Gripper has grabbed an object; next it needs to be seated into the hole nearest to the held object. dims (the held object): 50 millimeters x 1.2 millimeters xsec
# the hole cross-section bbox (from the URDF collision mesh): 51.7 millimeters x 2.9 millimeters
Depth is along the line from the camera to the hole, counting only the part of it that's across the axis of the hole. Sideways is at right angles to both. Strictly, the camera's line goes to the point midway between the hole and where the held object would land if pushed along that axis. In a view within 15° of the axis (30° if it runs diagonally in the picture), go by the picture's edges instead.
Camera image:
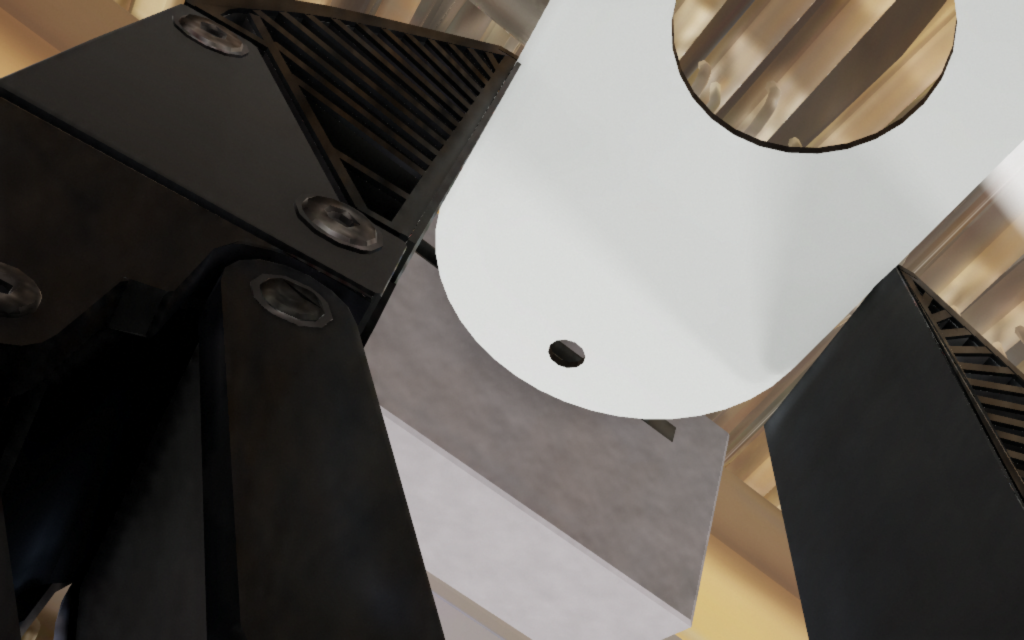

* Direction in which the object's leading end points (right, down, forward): [-0.41, 0.60, 0.68]
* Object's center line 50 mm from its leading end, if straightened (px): (798, 196)
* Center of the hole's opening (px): (536, 332)
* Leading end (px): (540, 387)
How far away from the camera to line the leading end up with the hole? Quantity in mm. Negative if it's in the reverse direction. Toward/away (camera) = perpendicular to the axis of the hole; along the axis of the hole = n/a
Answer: 27.0
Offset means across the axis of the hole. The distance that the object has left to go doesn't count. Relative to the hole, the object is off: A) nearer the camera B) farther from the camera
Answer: A
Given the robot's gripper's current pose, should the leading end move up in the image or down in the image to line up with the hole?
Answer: Up
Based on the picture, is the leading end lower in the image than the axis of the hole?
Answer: Yes
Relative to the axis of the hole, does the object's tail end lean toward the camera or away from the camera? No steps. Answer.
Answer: Toward
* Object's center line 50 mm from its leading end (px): (731, 135)
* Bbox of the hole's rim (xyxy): [412, 237, 651, 422]
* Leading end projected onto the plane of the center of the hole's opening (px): (468, 439)
